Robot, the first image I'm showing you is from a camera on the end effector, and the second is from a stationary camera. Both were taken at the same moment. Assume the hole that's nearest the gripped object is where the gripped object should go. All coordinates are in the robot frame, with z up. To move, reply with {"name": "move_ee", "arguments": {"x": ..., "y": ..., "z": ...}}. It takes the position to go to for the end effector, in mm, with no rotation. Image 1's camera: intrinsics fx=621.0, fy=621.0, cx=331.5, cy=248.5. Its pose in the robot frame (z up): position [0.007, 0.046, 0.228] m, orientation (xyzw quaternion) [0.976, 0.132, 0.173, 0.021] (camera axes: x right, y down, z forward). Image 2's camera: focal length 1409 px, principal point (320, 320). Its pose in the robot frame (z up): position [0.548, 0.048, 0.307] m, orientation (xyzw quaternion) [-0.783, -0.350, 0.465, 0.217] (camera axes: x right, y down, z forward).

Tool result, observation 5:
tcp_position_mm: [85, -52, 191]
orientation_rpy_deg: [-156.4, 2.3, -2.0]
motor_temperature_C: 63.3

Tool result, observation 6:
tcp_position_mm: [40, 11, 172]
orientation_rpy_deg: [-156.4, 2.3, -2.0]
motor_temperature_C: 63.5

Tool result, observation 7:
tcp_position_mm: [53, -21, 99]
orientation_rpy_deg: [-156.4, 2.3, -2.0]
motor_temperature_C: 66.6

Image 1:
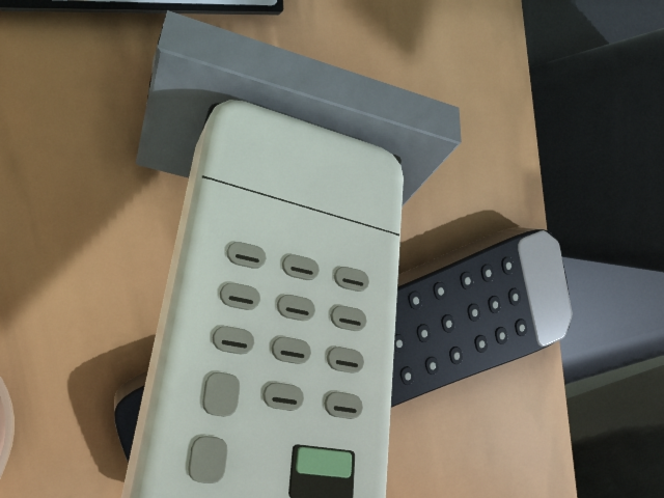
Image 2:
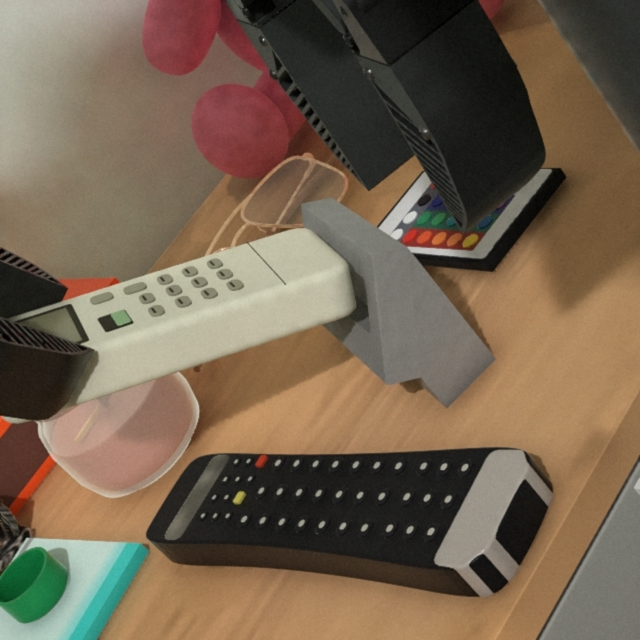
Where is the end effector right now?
[53, -21, 99]
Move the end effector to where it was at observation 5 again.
{"name": "move_ee", "arguments": {"x": 85, "y": -52, "z": 191}}
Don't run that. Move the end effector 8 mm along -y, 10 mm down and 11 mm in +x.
{"name": "move_ee", "arguments": {"x": 64, "y": -29, "z": 89}}
